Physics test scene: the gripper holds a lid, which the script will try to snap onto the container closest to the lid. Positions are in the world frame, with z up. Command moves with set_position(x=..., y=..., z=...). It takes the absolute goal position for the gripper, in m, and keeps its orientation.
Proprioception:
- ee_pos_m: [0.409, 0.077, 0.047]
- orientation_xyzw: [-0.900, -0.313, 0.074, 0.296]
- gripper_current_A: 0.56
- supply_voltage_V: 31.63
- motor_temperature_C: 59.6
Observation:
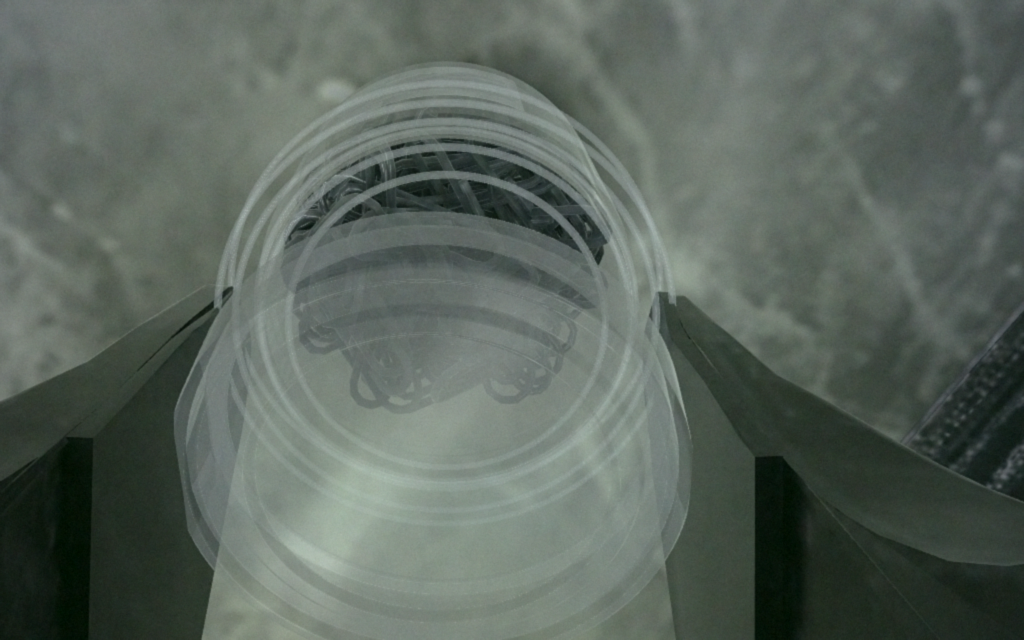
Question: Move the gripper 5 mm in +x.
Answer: set_position(x=0.414, y=0.077, z=0.047)
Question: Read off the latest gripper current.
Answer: 0.56 A
